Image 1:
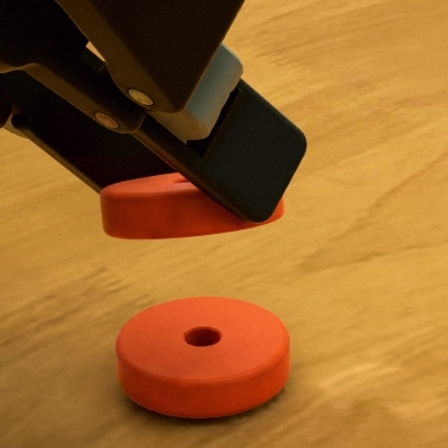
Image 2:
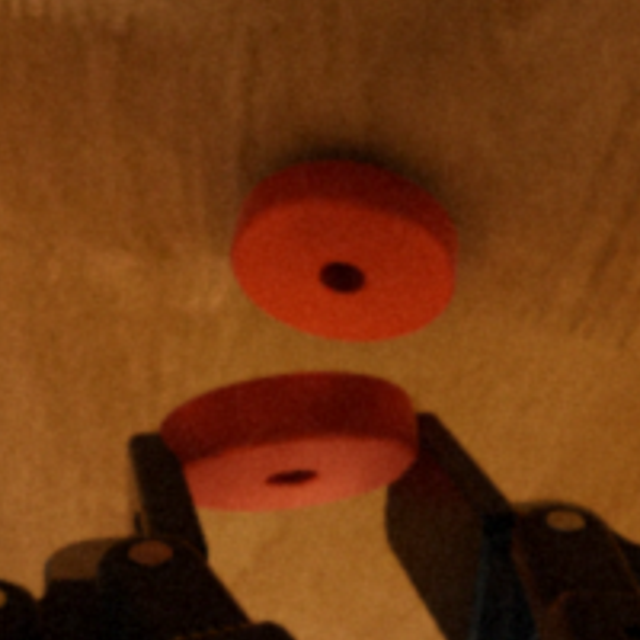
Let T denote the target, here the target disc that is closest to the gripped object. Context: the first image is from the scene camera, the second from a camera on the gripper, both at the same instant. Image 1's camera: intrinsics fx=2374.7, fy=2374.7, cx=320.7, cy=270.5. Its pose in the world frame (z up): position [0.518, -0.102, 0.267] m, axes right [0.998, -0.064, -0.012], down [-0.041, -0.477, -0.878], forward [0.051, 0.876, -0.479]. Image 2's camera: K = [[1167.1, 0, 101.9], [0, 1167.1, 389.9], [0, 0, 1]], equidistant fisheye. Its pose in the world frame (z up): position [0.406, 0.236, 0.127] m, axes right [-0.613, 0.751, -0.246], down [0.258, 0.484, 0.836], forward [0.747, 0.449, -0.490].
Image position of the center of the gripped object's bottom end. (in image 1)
(194, 225)
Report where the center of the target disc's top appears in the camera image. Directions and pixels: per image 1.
(202, 336)
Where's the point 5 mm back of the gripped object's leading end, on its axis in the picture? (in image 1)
(192, 201)
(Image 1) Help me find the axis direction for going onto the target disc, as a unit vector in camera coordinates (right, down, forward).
[0.01, 0.88, 0.48]
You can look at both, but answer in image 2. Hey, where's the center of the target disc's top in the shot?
(341, 278)
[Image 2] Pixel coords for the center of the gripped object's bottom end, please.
(284, 416)
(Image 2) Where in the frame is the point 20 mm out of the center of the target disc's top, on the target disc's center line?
(323, 380)
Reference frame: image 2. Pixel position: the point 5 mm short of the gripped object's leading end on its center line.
(288, 448)
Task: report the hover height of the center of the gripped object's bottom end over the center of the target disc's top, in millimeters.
30.5 mm
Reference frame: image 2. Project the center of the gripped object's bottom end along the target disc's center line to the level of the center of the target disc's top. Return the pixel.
(315, 253)
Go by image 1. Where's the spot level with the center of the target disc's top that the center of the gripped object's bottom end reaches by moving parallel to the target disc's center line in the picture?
(199, 353)
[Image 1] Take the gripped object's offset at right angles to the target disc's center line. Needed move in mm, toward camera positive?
-7.1 mm
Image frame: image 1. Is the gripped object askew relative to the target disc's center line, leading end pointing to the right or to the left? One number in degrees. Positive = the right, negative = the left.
4
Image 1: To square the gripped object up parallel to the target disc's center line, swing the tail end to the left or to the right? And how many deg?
Right, 4°
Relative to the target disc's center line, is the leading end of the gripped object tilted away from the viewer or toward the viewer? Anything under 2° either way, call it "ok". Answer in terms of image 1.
Toward
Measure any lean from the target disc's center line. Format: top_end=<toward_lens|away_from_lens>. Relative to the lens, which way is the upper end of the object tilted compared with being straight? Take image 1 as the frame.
top_end=away_from_lens
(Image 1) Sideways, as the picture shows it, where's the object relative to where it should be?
Too far left
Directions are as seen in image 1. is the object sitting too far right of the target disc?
no
